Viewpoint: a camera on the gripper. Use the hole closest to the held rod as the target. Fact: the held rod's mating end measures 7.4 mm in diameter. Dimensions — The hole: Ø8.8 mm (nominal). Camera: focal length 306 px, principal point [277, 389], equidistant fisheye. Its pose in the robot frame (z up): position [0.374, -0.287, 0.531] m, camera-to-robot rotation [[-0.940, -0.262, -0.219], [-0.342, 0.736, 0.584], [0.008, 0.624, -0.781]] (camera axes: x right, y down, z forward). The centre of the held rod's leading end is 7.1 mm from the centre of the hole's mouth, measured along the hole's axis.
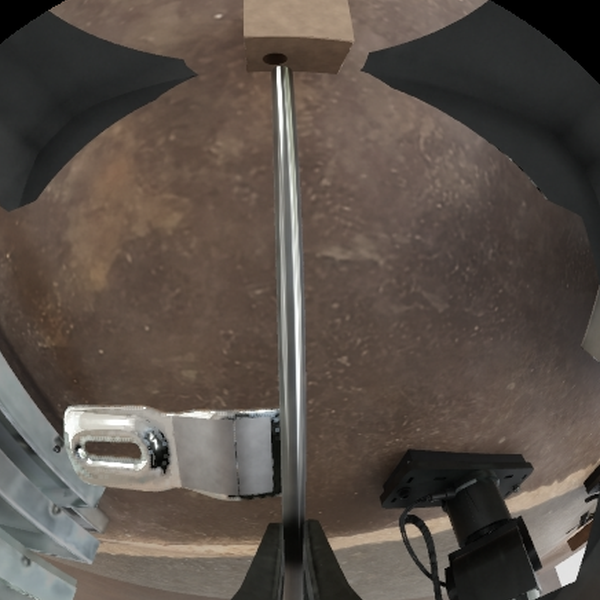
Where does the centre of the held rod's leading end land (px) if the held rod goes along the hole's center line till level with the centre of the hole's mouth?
[280, 56]
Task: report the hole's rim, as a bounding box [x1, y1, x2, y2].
[262, 53, 287, 64]
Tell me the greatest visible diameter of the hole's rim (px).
25 px
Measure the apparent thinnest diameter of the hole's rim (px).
12 px
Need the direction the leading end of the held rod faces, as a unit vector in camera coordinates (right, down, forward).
[-0.03, -0.98, -0.19]
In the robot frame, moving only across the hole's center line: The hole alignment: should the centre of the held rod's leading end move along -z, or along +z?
-z
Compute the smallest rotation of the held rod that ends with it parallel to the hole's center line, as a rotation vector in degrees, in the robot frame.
[-14, -6, 0]
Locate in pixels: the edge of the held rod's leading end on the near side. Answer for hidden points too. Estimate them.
[281, 63]
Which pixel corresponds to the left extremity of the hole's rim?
[262, 59]
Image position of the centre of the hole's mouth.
[275, 59]
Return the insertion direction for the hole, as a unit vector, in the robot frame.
[0.36, -0.91, -0.21]
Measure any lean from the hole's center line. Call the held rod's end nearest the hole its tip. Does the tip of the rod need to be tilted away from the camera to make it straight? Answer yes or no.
no
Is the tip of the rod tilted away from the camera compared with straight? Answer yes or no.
yes
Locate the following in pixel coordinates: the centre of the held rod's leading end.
[281, 70]
